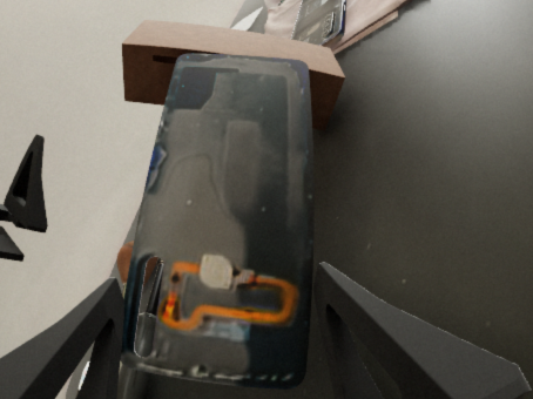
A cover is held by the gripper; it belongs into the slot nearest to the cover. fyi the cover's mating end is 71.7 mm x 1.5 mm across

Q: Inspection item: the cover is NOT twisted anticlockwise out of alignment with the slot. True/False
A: False
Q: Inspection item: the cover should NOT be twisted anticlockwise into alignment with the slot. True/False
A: True
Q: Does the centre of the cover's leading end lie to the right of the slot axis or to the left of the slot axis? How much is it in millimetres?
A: 15.1 mm right
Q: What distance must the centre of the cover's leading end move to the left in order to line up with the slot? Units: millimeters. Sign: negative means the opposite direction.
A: 15.1
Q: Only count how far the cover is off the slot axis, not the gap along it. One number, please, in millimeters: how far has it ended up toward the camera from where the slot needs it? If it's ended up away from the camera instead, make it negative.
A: +14.9 mm
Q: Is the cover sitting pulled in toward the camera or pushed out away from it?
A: Pulled in toward the camera, 14.9 mm.
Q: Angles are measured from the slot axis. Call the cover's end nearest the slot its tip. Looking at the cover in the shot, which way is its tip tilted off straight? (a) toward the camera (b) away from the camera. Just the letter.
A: a
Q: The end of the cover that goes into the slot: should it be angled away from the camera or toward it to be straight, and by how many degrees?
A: Away from the camera, 19°
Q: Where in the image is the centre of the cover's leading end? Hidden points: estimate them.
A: [242, 55]
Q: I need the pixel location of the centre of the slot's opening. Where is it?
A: [213, 65]
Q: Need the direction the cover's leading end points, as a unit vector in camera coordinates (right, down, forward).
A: [0.09, -0.91, 0.41]
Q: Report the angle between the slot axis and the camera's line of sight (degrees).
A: 25
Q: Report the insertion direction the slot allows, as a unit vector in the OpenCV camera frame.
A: [0.09, -0.73, 0.68]
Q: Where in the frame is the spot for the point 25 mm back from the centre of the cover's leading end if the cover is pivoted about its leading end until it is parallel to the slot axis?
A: [240, 74]
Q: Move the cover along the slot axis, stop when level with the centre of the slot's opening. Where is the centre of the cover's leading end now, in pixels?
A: [242, 47]
